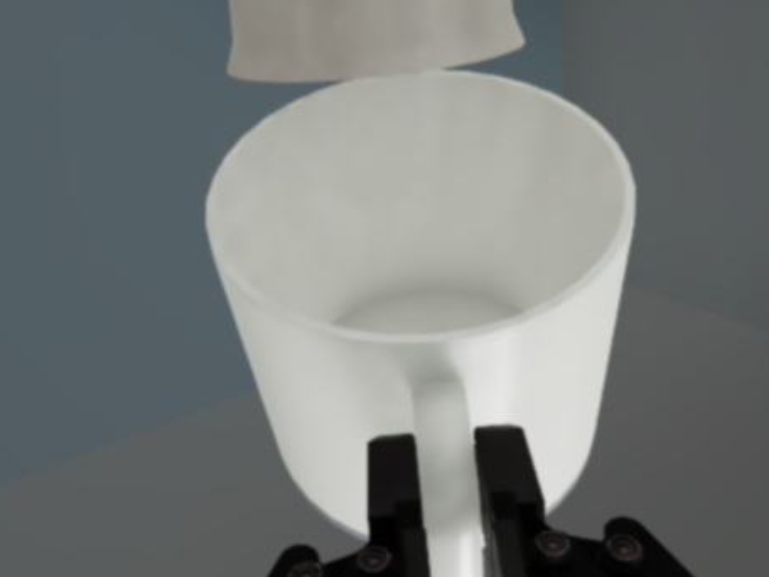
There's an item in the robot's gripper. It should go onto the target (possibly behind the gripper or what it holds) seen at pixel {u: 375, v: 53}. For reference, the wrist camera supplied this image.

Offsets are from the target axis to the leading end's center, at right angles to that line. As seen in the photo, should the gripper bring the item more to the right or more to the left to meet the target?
It should bring it more to the left.
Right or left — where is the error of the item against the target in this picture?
Right
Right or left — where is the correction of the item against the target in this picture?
Left
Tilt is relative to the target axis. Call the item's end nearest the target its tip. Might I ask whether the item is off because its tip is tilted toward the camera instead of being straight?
Yes
